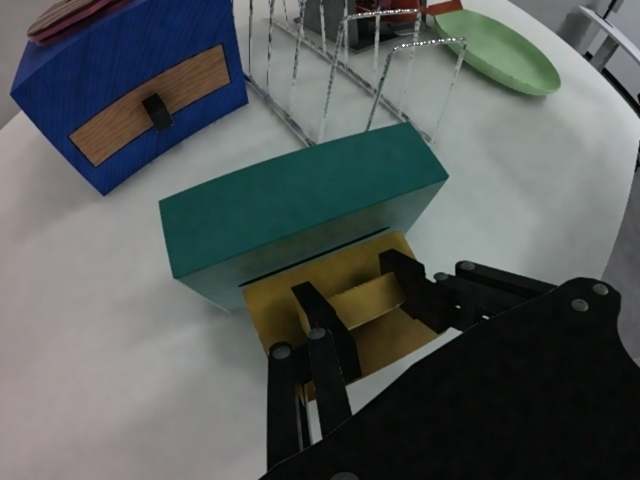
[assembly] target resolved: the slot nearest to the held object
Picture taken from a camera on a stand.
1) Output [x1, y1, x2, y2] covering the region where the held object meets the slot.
[140, 80, 480, 420]
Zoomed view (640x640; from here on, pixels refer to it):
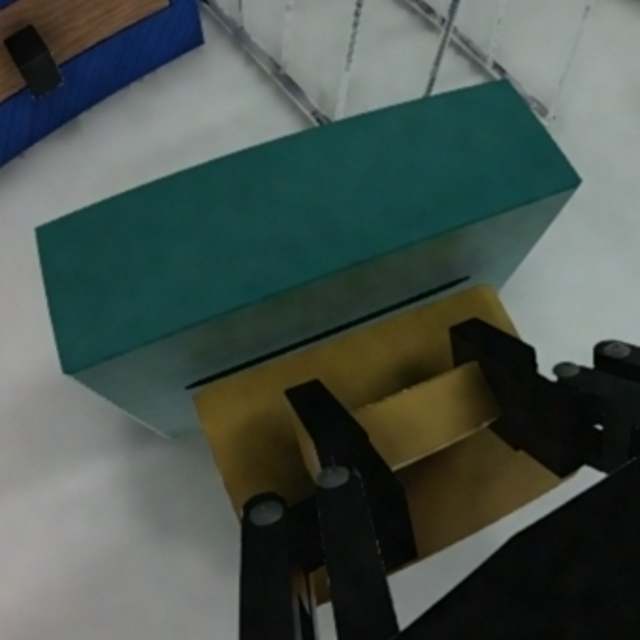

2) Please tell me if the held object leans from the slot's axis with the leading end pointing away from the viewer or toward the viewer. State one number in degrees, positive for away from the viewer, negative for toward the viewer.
1

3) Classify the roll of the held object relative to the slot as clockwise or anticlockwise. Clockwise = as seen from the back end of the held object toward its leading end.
Clockwise

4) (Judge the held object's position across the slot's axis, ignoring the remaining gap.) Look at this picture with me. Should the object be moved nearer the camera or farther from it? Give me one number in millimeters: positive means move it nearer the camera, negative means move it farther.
-7 mm

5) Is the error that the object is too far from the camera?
No

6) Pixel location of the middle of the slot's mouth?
(334, 331)

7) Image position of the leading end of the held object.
(351, 335)

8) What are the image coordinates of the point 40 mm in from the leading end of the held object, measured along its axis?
(432, 510)

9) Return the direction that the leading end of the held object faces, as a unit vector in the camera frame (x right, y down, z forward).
[-0.40, -0.85, 0.34]

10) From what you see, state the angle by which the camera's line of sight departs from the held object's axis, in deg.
74°

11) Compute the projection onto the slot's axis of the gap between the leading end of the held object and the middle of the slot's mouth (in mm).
4 mm

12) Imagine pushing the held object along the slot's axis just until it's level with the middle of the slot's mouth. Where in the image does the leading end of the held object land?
(342, 316)

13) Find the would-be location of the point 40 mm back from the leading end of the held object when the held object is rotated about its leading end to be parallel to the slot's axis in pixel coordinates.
(432, 510)
